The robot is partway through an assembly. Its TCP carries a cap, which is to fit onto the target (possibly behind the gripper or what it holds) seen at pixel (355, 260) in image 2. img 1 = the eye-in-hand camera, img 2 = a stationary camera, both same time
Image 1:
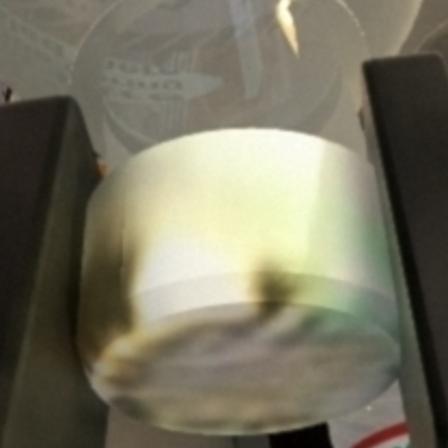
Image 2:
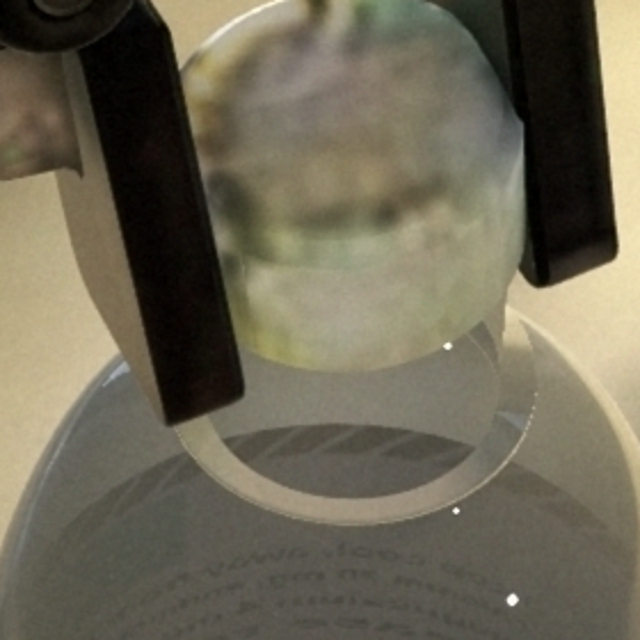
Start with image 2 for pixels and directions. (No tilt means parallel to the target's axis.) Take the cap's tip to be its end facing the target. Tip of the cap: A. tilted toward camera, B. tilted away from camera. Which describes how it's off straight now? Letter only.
B
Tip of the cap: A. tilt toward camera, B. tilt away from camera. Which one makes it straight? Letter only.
A
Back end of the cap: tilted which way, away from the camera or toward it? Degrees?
Toward the camera, 6°
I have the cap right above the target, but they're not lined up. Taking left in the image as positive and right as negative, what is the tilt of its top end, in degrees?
4°
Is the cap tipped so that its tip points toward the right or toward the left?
Its tip points toward the right.
